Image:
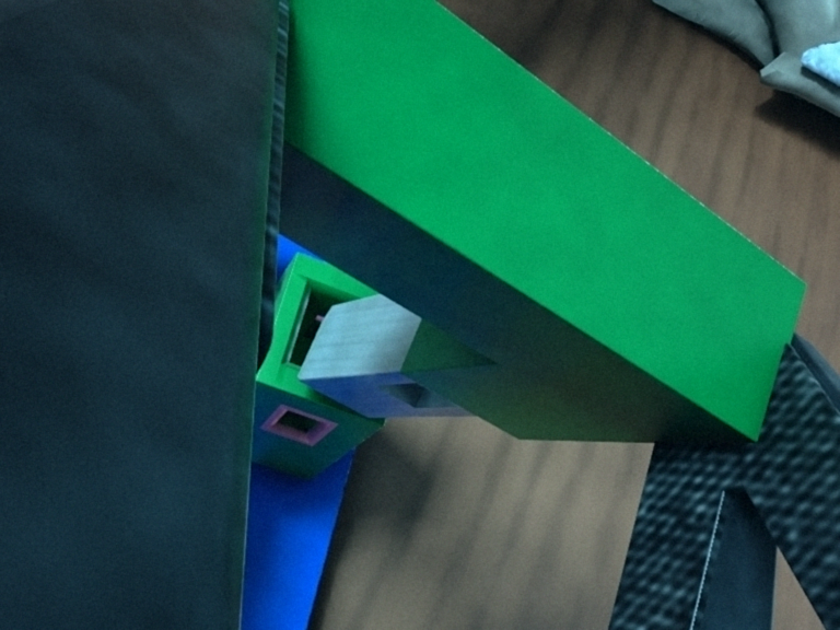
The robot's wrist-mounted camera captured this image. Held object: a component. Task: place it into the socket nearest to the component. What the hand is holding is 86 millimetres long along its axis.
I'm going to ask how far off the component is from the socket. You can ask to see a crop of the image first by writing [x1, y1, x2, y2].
[130, 150, 570, 590]
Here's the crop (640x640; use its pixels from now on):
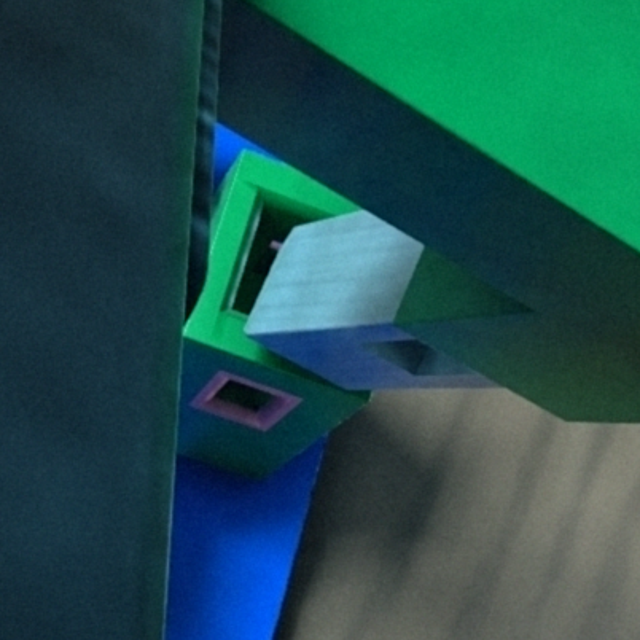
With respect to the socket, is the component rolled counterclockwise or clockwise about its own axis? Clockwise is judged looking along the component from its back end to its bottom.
Clockwise
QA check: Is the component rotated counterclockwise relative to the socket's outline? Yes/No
No
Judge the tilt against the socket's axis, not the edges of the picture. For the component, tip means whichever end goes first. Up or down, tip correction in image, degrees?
Down 13°
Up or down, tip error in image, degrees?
Up 13°
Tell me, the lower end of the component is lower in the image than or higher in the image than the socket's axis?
Lower
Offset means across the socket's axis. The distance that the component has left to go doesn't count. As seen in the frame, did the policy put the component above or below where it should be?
Below
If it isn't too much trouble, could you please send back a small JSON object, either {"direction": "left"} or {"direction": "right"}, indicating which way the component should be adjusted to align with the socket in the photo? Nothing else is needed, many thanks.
{"direction": "right"}
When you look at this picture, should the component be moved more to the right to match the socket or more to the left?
right
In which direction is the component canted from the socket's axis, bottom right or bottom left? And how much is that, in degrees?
9° left
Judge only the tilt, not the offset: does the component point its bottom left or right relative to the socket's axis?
Left
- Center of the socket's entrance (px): (306, 272)
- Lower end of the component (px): (299, 311)
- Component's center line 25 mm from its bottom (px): (403, 298)
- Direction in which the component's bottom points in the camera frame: [-0.49, 0.10, 0.86]
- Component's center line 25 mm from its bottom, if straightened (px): (369, 238)
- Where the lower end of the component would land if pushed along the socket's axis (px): (288, 322)
